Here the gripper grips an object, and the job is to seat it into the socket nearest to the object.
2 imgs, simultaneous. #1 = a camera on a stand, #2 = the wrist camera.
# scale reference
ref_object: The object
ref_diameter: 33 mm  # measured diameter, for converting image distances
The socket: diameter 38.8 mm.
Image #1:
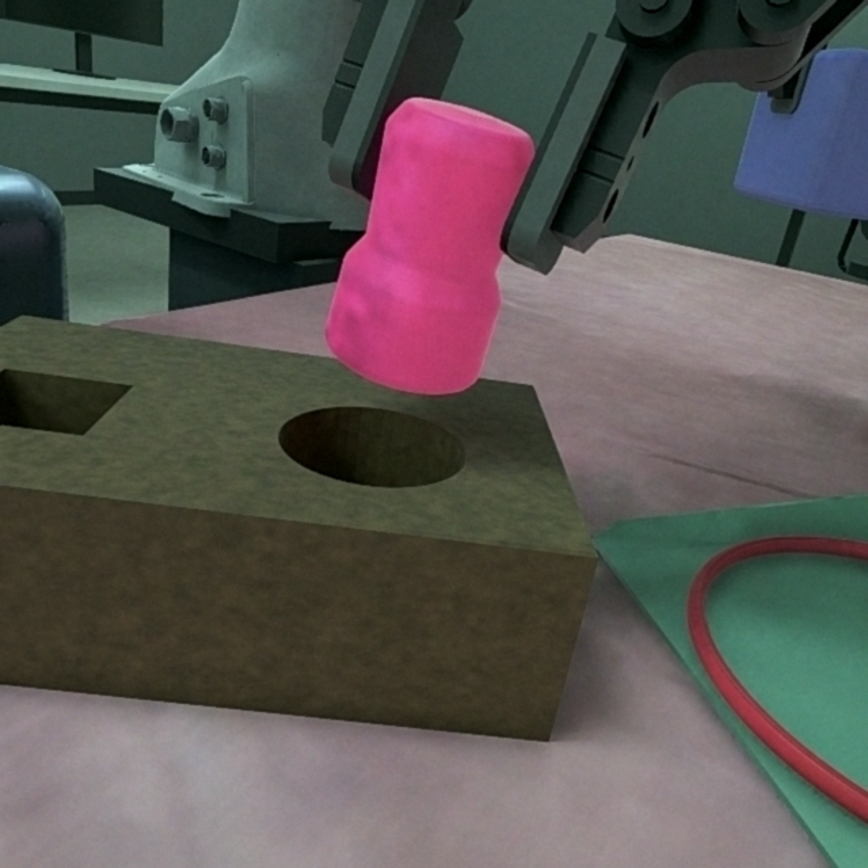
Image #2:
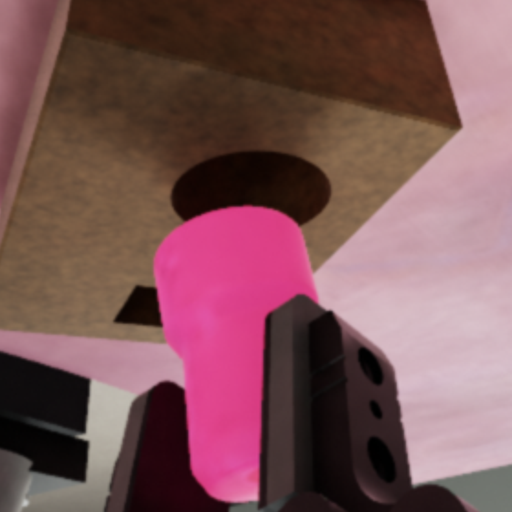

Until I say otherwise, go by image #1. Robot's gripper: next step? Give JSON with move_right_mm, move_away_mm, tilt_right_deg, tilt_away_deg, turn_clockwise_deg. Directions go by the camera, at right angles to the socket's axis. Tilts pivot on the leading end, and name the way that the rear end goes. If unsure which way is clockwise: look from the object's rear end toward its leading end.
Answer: {"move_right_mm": -3.3, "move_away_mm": -7.8, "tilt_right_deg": -7, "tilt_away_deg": 6, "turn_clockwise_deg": 0}
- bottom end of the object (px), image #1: [401, 358]
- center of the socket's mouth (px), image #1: [373, 442]
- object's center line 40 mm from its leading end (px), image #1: [456, 165]
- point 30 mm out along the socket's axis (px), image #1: [392, 301]
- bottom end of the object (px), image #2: [228, 247]
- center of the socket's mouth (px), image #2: [251, 197]
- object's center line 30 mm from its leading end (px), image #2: [255, 377]
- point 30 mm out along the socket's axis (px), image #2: [258, 315]
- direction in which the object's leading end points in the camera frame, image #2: [-0.24, -0.72, 0.65]
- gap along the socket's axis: 16.4 mm
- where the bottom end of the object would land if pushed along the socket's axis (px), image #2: [226, 185]
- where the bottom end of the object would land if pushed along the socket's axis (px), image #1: [391, 430]

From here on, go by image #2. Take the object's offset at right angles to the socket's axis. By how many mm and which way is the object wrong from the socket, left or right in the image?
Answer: 5.9 mm left

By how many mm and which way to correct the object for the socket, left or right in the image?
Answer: 5.9 mm right

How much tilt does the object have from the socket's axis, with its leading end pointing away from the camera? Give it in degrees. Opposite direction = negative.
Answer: 4

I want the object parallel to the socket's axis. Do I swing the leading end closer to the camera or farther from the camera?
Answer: closer
